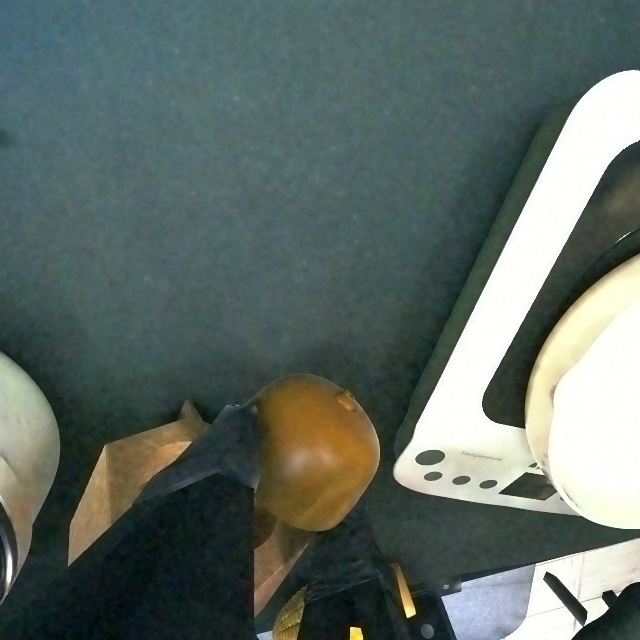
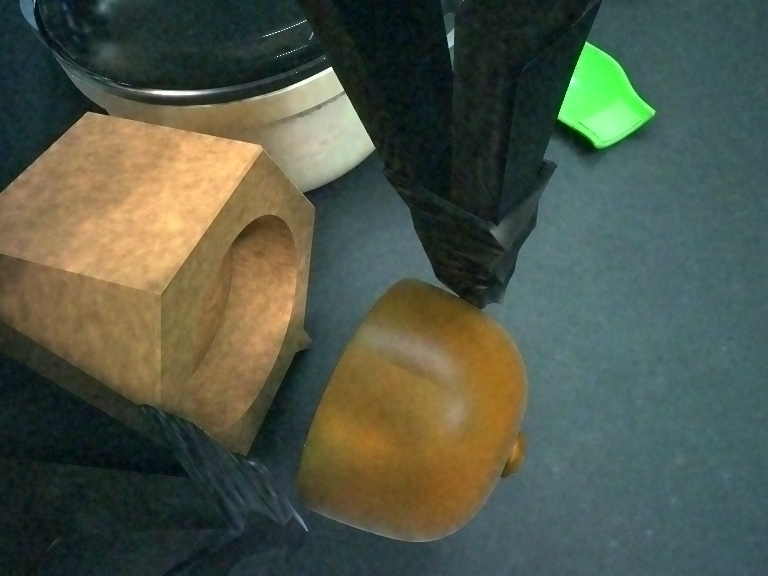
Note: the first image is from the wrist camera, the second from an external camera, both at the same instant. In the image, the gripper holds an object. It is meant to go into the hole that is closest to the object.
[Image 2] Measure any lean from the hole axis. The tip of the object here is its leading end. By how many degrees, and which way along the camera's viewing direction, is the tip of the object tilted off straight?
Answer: 6° away from the camera
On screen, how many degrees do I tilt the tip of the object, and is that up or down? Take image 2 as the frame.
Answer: 10°, down
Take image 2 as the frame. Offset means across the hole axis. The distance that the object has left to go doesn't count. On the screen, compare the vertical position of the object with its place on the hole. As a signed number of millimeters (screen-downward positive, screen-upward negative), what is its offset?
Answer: +6.8 mm
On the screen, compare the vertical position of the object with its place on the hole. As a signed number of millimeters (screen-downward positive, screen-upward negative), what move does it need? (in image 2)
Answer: -6.8 mm
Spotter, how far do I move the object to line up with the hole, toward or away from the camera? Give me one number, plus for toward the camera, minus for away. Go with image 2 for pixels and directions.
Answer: -17.9 mm
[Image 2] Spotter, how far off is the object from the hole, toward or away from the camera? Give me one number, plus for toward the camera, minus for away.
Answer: +17.9 mm
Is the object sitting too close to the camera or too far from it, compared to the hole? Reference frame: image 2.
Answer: Too close
